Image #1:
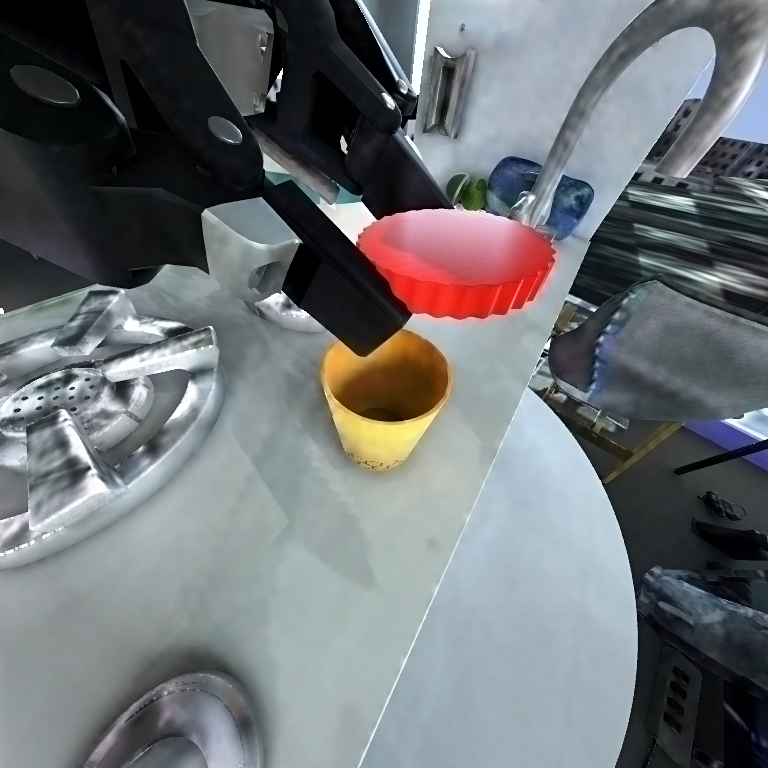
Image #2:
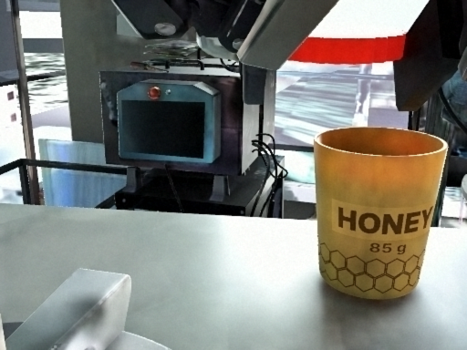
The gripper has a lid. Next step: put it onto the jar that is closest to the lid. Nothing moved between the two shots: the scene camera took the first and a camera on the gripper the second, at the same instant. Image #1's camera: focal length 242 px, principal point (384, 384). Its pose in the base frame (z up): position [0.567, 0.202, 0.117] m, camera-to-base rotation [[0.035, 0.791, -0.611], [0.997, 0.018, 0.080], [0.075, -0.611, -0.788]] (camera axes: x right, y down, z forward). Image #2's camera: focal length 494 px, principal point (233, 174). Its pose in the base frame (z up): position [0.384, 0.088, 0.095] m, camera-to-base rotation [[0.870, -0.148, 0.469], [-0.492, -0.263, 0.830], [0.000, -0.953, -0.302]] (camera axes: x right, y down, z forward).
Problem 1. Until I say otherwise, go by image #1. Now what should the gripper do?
Swing the lid's rear end 5 degrees to the right, pivoting on its lower end. Move the lid 12 mm to the left and 15 mm toward the viewer. Then guide it straight on.

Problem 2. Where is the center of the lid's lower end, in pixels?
(446, 267)

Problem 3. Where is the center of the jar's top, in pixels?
(387, 367)

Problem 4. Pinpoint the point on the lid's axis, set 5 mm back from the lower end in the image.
(449, 249)

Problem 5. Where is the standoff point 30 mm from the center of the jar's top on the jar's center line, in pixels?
(397, 286)

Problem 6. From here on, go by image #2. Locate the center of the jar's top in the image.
(378, 139)

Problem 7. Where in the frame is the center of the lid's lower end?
(328, 52)

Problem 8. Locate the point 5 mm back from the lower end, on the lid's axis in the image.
(329, 37)

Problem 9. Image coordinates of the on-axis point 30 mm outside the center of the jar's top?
(386, 51)

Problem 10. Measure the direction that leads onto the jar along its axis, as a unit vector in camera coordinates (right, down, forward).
[0.00, 0.95, 0.30]

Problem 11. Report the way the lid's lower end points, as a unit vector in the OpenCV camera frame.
[-0.01, 0.92, 0.38]

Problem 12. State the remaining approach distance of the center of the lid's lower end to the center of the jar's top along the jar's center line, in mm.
29 mm

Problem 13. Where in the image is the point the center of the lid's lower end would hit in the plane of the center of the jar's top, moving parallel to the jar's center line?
(323, 134)

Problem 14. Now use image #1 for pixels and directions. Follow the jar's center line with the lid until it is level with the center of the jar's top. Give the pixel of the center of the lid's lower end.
(424, 343)
